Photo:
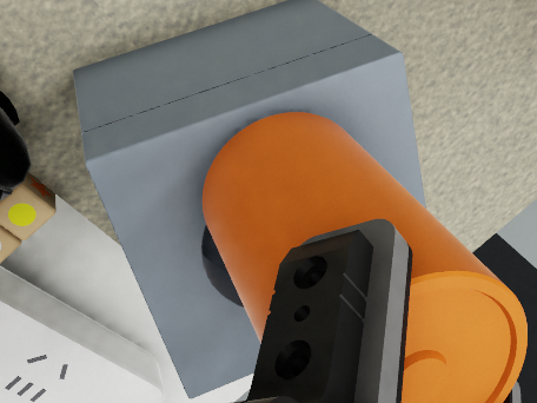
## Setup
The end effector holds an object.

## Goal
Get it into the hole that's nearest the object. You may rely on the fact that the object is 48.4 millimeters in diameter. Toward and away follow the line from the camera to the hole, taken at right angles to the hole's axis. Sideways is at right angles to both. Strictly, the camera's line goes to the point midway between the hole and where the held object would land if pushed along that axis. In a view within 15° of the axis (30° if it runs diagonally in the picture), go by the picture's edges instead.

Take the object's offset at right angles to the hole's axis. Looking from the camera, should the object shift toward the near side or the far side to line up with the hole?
Far side
